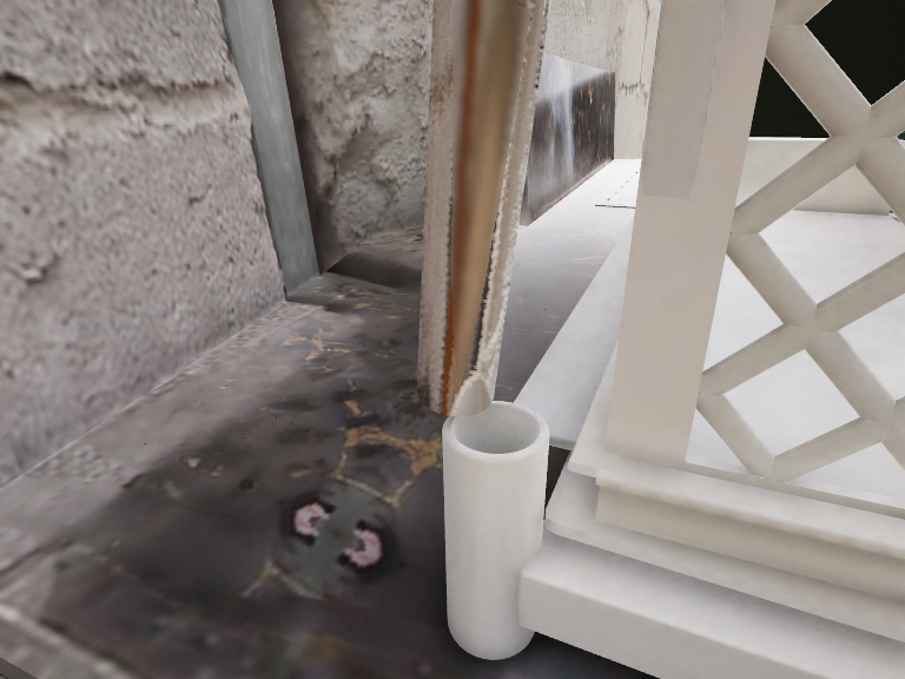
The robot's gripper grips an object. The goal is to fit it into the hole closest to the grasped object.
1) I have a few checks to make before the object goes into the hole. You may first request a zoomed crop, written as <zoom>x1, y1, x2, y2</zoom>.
<zoom>340, 150, 720, 530</zoom>
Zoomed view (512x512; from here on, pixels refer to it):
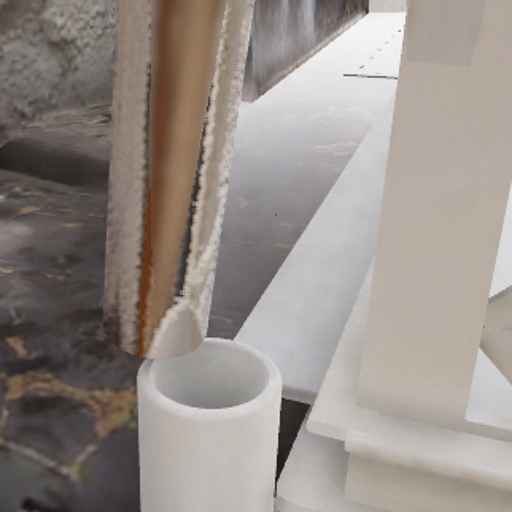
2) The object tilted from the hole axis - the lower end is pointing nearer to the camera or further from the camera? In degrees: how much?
further, 8°
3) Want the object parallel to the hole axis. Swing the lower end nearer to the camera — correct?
yes
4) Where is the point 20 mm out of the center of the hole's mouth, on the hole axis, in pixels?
(212,242)
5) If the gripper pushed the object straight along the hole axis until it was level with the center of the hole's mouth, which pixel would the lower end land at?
(155,342)
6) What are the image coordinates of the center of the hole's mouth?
(209,372)
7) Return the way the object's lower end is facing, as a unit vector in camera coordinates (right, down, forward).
[-0.07, 0.84, 0.54]
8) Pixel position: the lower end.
(155,324)
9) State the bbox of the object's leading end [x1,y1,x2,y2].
[103, 294, 206, 359]
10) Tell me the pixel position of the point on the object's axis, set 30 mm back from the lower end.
(172,139)
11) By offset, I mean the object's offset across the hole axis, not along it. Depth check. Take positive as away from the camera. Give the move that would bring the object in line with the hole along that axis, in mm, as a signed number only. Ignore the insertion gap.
-7.9
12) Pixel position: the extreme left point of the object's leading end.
(103,320)
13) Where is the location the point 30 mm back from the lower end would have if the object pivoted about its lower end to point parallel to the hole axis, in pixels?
(152,128)
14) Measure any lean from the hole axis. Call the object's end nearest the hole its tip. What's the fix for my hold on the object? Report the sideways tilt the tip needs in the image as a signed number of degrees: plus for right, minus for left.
5°
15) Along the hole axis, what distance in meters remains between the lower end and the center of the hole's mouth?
0.0032 m
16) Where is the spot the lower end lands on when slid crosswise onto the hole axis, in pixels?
(209,353)
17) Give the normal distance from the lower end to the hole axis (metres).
0.0112 m
